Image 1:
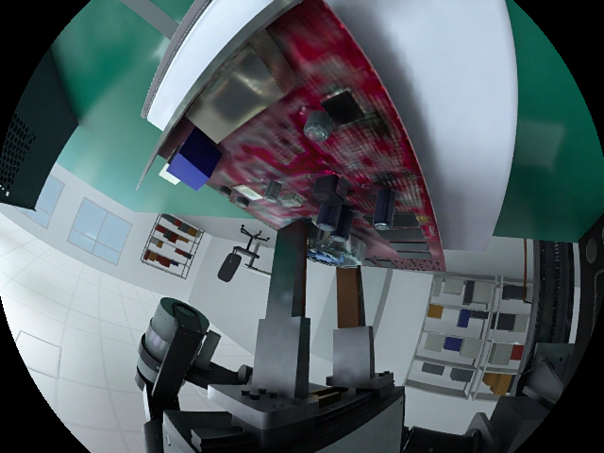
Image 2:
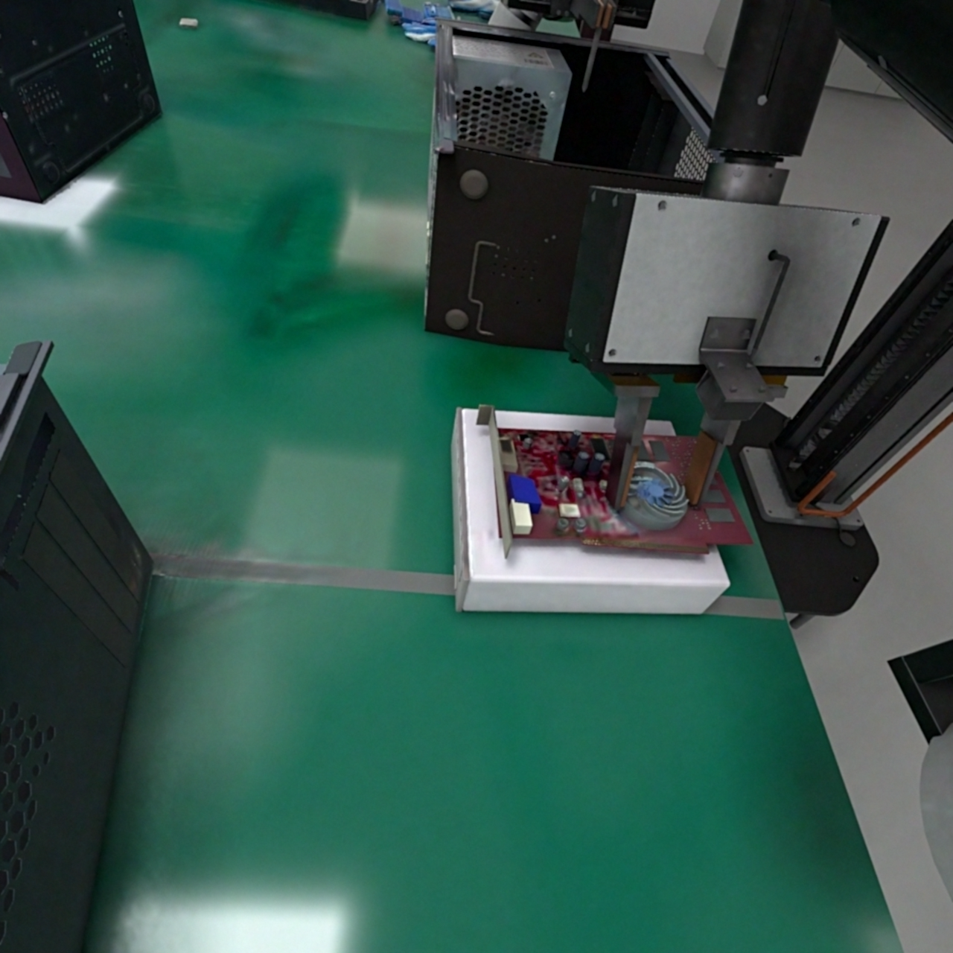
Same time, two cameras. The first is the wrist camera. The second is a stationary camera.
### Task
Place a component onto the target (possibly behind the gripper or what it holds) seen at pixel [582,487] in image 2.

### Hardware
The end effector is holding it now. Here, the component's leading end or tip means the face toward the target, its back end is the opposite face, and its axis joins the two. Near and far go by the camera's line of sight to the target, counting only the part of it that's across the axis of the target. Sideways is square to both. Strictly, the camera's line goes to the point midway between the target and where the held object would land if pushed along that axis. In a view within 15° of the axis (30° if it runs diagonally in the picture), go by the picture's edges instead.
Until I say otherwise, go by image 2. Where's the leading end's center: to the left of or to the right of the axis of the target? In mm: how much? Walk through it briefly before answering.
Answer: Leading end at (610,487), target at (582,487)
Gap along the axis ≈ 13.6 mm
Pushed straight on, it lands at (604,499)
Its miss has a component of 24.9 px to the right
Scale that way ≈ 1.47 px/mm
Offset = 24.9 / 1.47 = 16.9 mm
Answer: Right, 16.9 mm
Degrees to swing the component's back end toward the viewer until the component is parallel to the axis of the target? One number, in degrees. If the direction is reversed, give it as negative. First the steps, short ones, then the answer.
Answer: If it were straight, the component would be seen about 43° from end-on
It's seen about 46° from end-on
Its back end leans 46 - 43 = 3° away from the viewer, so its leading end points toward the viewer
Answer: +3
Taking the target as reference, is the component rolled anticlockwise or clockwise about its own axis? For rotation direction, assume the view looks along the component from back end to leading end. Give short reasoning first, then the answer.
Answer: Across its leading end, its midline runs from (484,485) to (726,488)
Matched to the target, that would run from (484,480) to (729,493)
So it's rolled about 3° anticlockwise
Answer: Anticlockwise
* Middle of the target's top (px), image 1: (336,177)
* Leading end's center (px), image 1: (328,219)
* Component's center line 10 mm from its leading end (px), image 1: (323,238)
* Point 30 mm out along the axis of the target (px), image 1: (317,240)
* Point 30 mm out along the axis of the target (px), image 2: (594,460)
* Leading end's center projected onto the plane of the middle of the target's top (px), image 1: (335,195)
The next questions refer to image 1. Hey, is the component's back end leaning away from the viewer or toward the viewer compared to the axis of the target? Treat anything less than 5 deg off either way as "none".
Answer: none
